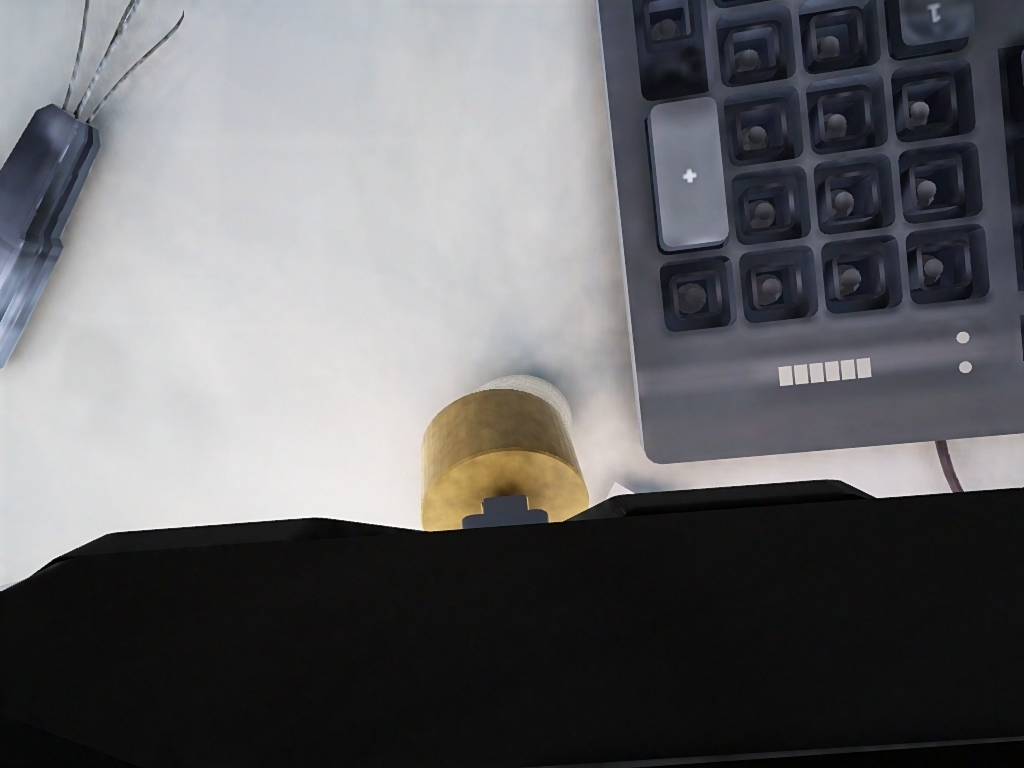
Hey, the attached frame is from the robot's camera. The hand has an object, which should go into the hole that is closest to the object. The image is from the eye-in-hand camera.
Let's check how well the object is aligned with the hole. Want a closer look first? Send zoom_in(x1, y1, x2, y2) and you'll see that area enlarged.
zoom_in(440, 450, 550, 560)
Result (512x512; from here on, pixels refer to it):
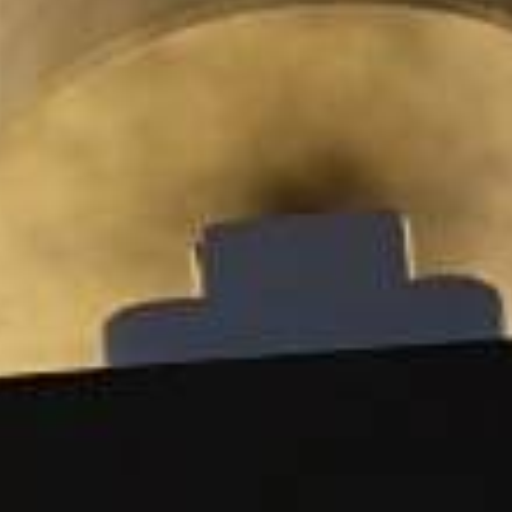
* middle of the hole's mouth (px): (308, 304)
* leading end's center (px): (309, 275)
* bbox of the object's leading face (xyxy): [198, 206, 414, 341]
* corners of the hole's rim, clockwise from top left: (187, 243), (407, 208), (424, 361), (213, 395)
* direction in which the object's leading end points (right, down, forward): [-0.05, -0.68, 0.73]
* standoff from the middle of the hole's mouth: 1.7 mm
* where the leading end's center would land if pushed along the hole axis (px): (304, 247)
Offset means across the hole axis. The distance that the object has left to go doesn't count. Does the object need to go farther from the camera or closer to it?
Farther from the camera, by 3.5 mm.
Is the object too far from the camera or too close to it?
Too close to the camera, by 3.5 mm.
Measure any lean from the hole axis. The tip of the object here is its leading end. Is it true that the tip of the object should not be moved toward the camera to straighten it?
Yes
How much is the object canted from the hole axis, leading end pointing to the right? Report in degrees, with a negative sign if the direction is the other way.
5.2
